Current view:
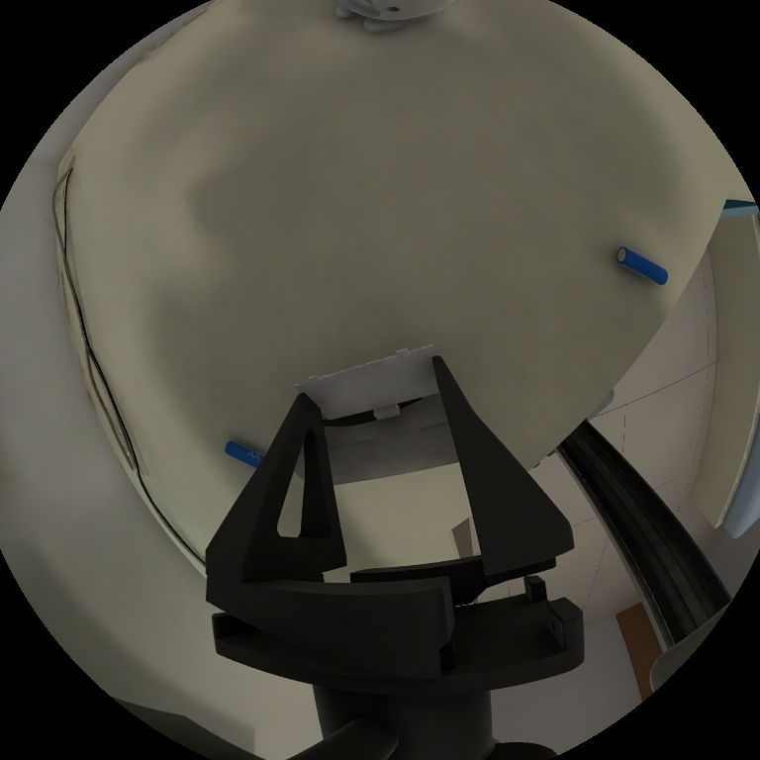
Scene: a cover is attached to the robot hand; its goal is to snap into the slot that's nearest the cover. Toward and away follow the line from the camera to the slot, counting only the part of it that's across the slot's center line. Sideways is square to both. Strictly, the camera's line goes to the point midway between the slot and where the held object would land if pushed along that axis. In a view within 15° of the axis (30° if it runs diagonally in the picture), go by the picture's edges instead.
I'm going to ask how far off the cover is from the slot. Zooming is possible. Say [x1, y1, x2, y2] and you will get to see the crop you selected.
[200, 230, 540, 570]
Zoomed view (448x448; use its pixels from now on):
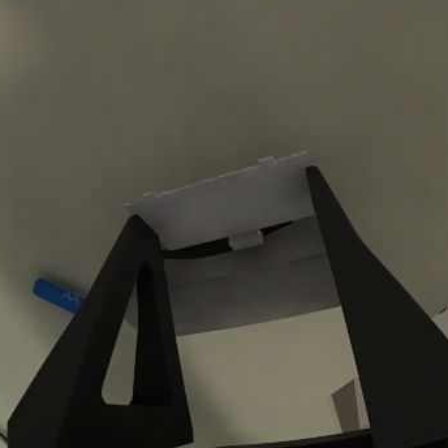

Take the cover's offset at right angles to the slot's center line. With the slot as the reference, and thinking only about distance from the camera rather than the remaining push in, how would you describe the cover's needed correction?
Further from the camera

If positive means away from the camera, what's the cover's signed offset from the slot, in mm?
-12.3 mm

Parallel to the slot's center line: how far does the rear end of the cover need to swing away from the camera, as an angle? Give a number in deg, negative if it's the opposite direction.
+10
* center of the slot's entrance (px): [213, 244]
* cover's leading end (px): [248, 241]
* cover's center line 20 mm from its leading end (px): [228, 212]
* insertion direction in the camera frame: [0.35, 0.70, 0.63]
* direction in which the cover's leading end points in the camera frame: [0.34, 0.55, 0.76]
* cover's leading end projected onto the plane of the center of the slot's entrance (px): [252, 248]
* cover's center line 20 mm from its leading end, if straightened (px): [228, 202]
